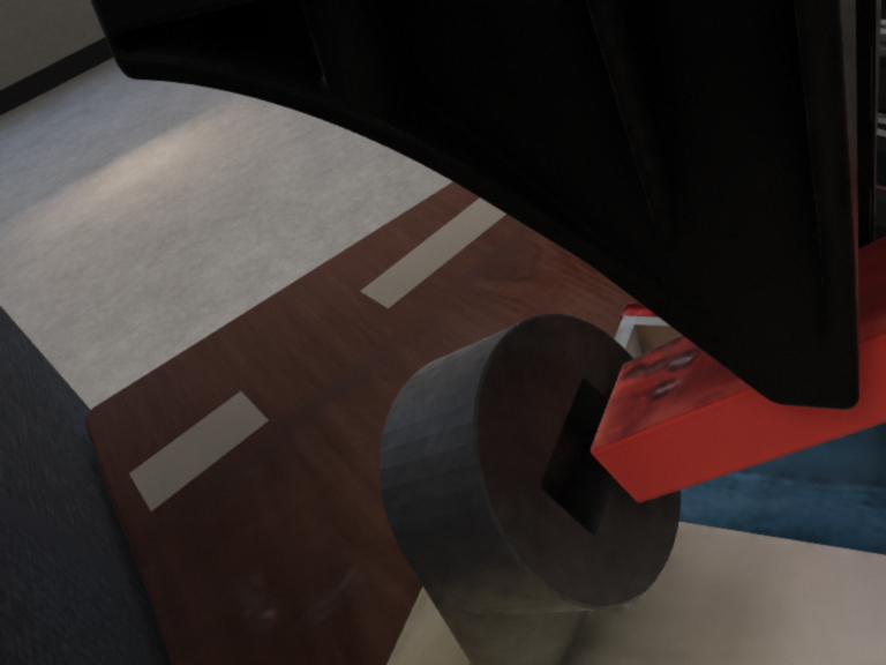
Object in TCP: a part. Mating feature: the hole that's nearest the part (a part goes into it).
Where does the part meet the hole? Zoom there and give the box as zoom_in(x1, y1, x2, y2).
zoom_in(376, 155, 886, 665)
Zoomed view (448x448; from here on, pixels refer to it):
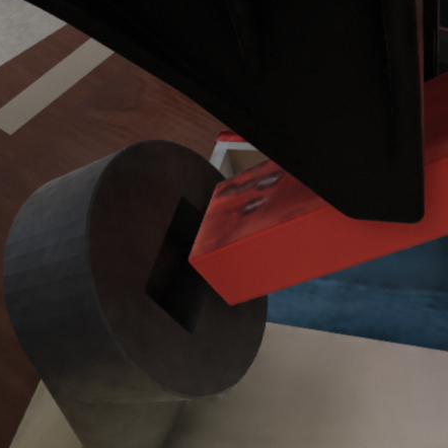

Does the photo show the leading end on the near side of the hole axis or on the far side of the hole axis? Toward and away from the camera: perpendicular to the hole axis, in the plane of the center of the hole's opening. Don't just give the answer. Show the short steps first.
Leading end at [221, 242], hole at [187, 262]
Gap along the axis ≈ 6.2 mm
Pushed straight in, it lands at [201, 247]
Its miss has a component of 17.4 px to the far side
Scale that way ≈ 2.81 px/mm
Offset = 17.4 / 2.81 = 6.2 mm
=> far side

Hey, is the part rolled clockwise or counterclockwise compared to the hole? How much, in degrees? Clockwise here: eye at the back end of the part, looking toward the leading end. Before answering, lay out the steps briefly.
Across its leading end, its midline runs from [199, 219] to [242, 265]
Matched to the hole, that would run from [199, 221] to [243, 262]
So it's rolled about 6° clockwise
=> clockwise, 6°

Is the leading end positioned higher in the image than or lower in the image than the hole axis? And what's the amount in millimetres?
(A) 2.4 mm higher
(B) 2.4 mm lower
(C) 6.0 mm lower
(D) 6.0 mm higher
A

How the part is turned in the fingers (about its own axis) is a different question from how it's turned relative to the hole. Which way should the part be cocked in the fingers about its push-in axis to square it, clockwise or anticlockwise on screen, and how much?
clockwise, 6°

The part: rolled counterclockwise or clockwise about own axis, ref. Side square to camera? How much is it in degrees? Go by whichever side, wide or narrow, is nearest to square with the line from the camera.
counterclockwise, 32°

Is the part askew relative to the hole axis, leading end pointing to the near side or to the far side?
near side

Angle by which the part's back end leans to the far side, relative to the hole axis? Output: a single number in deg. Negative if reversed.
3

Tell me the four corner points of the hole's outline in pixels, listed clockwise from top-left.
[182, 193], [225, 237], [192, 336], [143, 290]

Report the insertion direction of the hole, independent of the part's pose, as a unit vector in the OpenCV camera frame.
[-0.61, 0.29, 0.74]

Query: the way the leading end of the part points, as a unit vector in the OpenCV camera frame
[-0.62, 0.40, 0.67]
